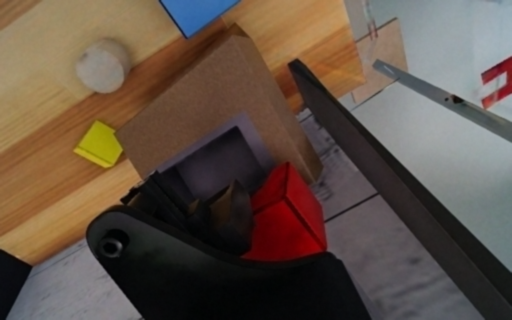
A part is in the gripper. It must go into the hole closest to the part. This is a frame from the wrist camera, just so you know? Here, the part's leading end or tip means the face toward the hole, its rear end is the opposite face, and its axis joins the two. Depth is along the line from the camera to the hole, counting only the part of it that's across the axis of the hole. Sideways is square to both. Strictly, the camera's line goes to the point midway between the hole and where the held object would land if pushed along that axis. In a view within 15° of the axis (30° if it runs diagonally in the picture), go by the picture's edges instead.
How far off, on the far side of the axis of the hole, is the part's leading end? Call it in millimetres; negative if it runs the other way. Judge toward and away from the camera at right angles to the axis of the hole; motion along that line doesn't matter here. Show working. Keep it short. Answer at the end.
Leading end at [253, 212], hole at [208, 177]
Gap along the axis ≈ 14.7 mm
Pushed straight in, it lands at [263, 200]
Its miss has a component of 25.7 px towards the camera
Scale that way ≈ 1.48 px/mm
Offset = 25.7 / 1.48 = 17.4 mm
Final answer: -17.4

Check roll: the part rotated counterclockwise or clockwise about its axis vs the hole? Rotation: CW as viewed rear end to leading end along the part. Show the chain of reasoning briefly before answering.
Across its leading end, its midline runs from [236, 191] to [270, 233]
Matched to the hole, that would run from [236, 190] to [269, 233]
So it's rolled about 2° counterclockwise
Final answer: counterclockwise

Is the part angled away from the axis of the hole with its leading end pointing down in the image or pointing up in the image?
up

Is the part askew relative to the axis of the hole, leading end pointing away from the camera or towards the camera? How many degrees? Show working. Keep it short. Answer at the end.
Leading end at [253, 212]
20 mm back along its center line: [247, 239]
If it were straight, that would be at [236, 234]
The difference has a component of 3.0 px towards the camera
At about 1.81 px/mm, that's 3.0 / 1.81 = 1.7 mm
Its rear end leans asin(1.7 / 20) = 5° that way, so its leading end points away from the camera
Final answer: away, 5°

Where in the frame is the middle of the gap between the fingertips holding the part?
[242, 228]

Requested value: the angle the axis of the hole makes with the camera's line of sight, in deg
38°

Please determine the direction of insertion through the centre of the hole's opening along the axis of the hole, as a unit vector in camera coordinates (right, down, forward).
[0.36, -0.30, 0.88]

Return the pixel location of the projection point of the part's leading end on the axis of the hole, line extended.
[194, 187]
